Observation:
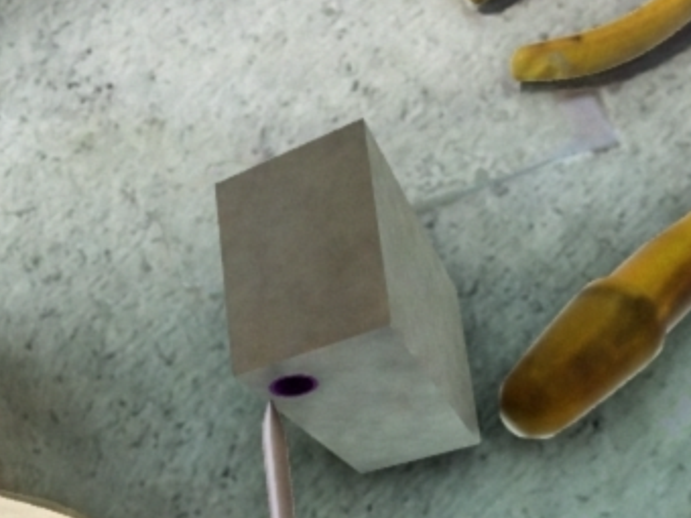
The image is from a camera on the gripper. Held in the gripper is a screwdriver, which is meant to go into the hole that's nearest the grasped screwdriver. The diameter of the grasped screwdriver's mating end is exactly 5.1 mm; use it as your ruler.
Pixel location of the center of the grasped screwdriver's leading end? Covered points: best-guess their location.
(270, 400)
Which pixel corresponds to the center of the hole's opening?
(293, 386)
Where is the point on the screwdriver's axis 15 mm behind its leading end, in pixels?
(277, 469)
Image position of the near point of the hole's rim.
(292, 376)
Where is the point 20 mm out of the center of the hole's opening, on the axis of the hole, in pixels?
(303, 476)
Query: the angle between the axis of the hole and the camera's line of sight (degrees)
64
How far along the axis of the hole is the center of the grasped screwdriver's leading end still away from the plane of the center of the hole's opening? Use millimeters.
1.8 mm
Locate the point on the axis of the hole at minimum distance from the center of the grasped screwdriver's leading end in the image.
(294, 394)
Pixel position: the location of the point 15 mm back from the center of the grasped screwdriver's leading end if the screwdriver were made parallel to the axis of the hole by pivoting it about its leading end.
(277, 467)
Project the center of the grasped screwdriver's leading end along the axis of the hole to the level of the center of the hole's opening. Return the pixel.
(269, 392)
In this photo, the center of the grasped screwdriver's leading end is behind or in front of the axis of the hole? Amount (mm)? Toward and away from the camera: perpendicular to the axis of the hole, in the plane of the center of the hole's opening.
1.7 mm behind
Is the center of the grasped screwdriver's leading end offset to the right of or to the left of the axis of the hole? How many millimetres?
5.2 mm left
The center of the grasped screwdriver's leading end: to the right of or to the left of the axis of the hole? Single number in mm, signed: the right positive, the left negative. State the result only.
-5.2
